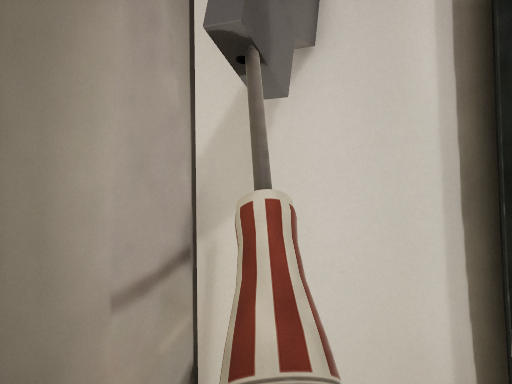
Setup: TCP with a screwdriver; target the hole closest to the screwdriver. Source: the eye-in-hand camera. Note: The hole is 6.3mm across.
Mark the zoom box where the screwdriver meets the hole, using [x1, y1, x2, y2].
[180, 0, 320, 140]
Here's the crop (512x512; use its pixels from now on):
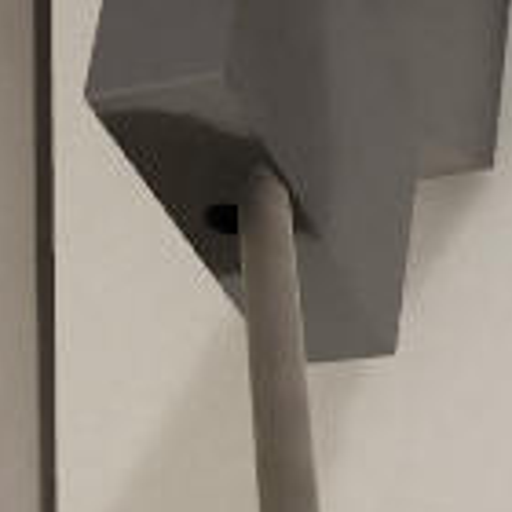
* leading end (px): (260, 160)
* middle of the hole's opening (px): (230, 219)
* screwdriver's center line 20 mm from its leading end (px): (269, 280)
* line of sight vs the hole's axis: 56 deg
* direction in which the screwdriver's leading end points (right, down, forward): [-0.05, -0.81, 0.59]
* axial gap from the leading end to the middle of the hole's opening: 0.7 mm
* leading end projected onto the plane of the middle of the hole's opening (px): (260, 155)
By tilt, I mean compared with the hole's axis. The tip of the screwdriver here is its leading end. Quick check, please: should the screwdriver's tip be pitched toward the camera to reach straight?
Yes
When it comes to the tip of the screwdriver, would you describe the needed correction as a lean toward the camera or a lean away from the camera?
Toward
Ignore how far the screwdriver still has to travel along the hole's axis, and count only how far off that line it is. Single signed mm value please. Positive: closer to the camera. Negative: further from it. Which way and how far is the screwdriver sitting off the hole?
12.8
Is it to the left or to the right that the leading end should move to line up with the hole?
left
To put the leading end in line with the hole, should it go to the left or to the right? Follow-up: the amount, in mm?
2.3 mm left
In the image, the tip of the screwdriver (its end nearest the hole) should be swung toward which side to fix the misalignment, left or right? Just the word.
right
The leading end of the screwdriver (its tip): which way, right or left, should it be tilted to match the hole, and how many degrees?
Right, 8°
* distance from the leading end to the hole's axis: 13.0 mm
